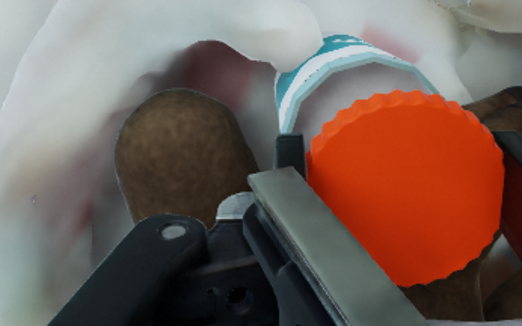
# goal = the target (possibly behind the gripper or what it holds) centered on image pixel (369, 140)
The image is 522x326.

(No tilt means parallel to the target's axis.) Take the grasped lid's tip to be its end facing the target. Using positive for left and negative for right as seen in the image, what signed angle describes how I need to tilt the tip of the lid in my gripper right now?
7°

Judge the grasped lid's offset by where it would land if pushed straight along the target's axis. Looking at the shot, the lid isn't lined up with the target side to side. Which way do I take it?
Left

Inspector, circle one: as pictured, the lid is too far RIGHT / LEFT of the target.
Right

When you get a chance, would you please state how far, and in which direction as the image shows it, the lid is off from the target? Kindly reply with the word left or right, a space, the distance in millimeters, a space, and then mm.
right 5.7 mm

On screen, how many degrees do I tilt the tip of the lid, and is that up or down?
3°, down

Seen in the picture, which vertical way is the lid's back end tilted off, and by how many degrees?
Down, 3°

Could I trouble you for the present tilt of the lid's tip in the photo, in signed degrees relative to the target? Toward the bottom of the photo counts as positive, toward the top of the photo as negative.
-3°

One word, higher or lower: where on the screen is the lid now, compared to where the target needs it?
lower

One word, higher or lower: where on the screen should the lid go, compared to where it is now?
higher

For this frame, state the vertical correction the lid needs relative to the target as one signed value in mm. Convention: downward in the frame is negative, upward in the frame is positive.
+8.3 mm
